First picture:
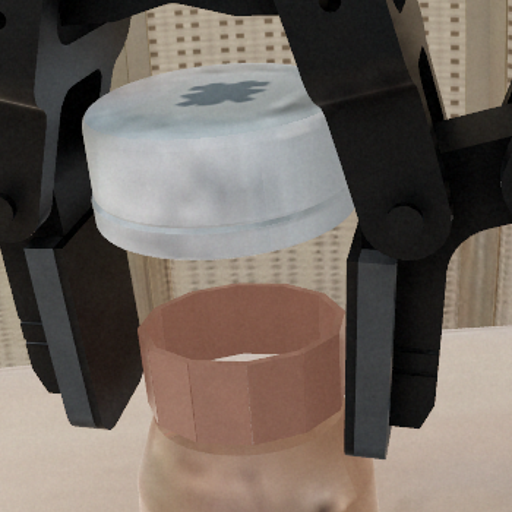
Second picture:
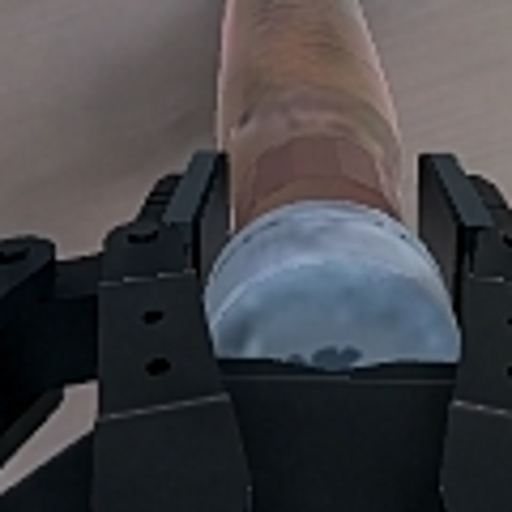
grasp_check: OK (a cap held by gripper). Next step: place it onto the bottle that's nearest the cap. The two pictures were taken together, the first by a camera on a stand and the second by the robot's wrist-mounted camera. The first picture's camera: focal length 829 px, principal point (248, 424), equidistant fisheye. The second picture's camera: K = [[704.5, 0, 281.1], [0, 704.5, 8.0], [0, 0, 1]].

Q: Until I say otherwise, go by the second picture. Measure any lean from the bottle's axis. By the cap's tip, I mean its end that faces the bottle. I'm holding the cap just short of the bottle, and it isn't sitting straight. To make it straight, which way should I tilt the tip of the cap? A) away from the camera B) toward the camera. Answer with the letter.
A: B
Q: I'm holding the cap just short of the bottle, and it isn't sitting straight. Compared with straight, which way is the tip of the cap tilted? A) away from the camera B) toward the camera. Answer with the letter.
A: A
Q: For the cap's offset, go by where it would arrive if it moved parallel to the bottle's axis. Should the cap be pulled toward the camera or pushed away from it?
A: pushed
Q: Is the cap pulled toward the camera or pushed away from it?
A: pulled
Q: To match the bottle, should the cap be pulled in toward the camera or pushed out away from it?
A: Pushed out
